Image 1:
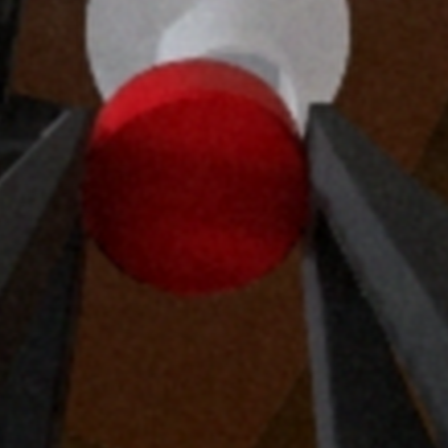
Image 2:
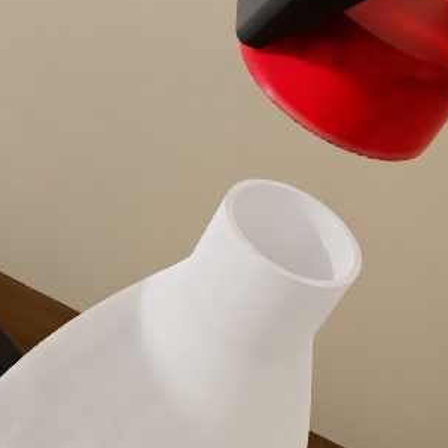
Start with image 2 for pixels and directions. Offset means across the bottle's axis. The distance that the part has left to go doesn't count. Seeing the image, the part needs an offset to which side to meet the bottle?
The right
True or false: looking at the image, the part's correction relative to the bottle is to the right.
True
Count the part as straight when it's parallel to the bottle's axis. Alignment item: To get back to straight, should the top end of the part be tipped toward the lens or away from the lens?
The top end should be tipped 3° away from the lens.
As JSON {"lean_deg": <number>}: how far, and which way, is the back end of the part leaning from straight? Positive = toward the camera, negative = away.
{"lean_deg": 3}
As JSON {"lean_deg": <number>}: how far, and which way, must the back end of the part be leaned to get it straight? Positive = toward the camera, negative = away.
{"lean_deg": -3}
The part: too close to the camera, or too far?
Too close
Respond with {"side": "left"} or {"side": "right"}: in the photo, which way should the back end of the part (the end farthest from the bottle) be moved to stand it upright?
{"side": "left"}
